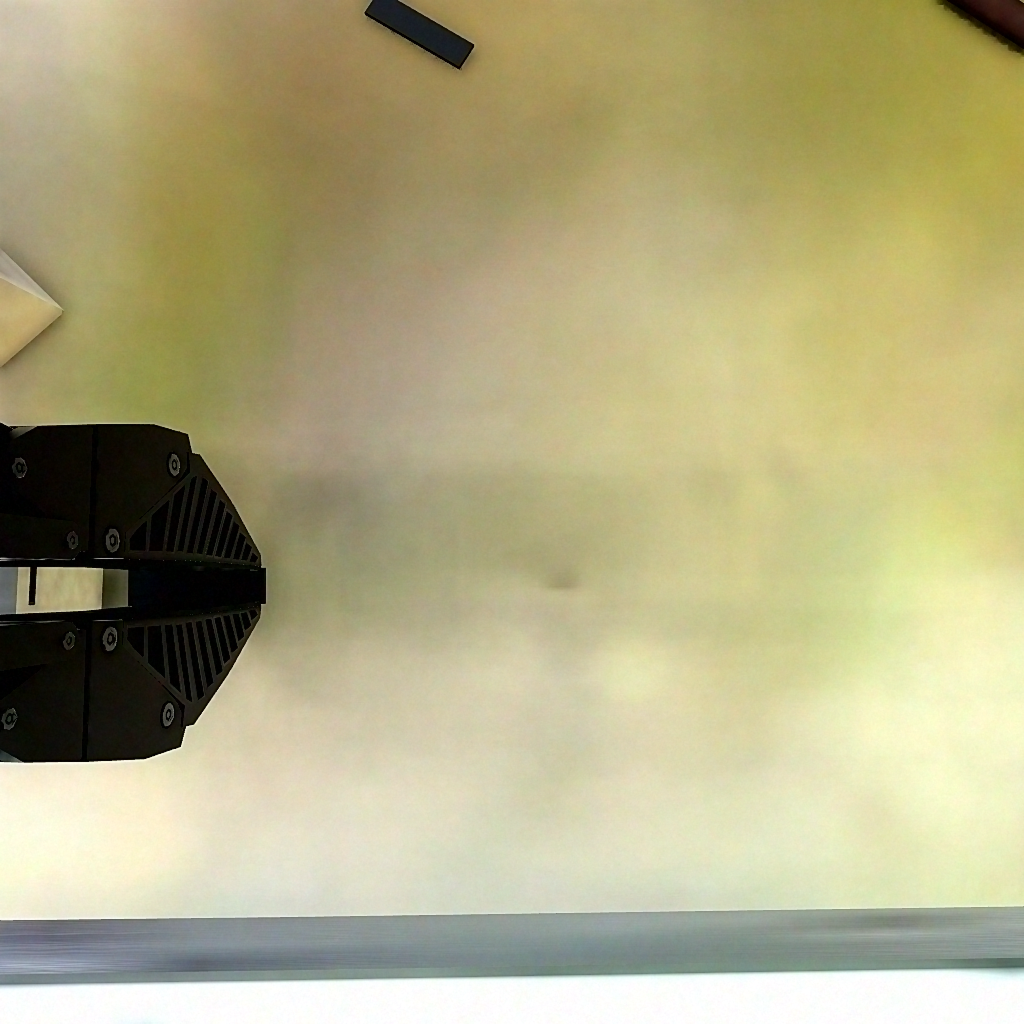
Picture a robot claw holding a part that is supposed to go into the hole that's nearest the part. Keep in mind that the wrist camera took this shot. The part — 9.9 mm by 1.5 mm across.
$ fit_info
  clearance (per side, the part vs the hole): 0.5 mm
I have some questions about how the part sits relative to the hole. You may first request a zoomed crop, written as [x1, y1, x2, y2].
[0, 430, 330, 760]
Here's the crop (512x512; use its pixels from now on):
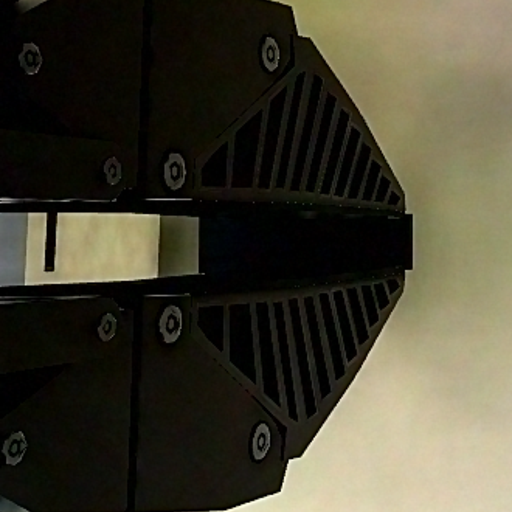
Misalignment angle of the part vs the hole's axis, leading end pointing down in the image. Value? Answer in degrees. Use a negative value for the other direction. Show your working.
Leading end at [200, 245]
30 mm back along its center line: [367, 242]
If it were straight, that would be at [370, 244]
The difference has a component of 2.4 px up in the image
At about 5.65 px/mm, that's 2.4 / 5.65 = 0.4 mm
Its back end leans asin(0.4 / 30) = 1° that way, so its leading end points down in the image
Answer: 1
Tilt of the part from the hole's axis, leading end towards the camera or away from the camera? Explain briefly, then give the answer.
If it were straight, the part would be seen about 65° from end-on
It's seen about 61° from end-on
Its back end leans 65 - 61 = 4° towards the camera, so its leading end points away from the camera
Answer: Away
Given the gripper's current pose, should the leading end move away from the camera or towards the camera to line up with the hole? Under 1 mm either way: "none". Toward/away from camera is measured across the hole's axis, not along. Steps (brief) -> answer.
Leading end at [200, 245], hole at [51, 235]
Gap along the axis ≈ 23.9 mm
Pushed straight in, it lands at [63, 245]
Its miss has a component of 13.2 px away from the camera
Scale that way ≈ 3.46 px/mm
Offset = 13.2 / 3.46 = 3.8 mm
Answer: Towards
